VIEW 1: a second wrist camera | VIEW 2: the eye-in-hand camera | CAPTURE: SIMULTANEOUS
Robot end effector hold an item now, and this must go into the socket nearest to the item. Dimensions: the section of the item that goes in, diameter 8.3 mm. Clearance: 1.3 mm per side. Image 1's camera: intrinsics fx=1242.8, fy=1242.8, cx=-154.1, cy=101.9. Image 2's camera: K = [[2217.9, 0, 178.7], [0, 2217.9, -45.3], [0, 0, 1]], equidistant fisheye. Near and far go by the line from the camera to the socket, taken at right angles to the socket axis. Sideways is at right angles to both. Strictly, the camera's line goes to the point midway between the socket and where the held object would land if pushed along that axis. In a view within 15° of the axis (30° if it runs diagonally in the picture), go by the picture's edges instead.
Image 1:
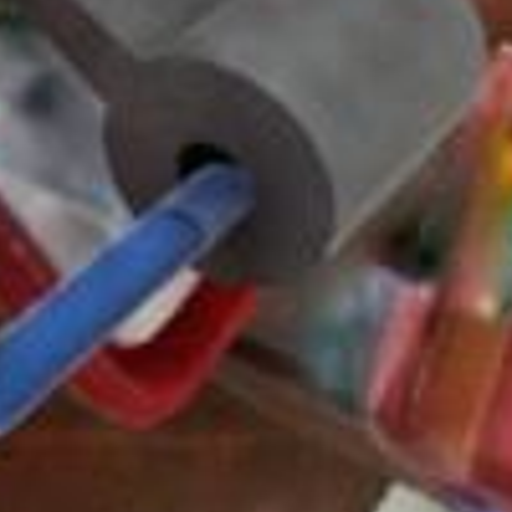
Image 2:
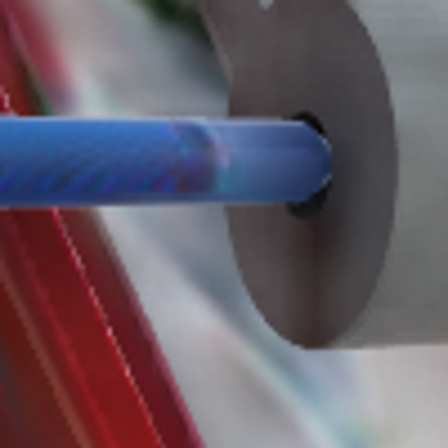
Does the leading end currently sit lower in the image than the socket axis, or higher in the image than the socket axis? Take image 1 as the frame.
lower

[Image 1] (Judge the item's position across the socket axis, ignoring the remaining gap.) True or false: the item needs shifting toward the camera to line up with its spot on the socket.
False

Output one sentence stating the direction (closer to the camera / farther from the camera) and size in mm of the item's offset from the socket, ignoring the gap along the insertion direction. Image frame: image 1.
The item is 3.1 mm closer to the camera.
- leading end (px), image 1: (235, 180)
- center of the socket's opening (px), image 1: (210, 176)
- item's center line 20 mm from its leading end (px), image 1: (149, 254)
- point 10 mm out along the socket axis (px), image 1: (170, 211)
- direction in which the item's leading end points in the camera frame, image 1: [0.72, -0.44, 0.54]
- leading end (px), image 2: (320, 161)
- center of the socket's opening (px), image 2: (304, 166)
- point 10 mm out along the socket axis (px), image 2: (213, 166)
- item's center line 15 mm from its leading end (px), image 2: (179, 162)
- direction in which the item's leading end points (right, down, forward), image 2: [0.91, 0.04, 0.41]
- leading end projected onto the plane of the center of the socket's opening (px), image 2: (323, 161)
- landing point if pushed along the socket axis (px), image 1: (236, 179)
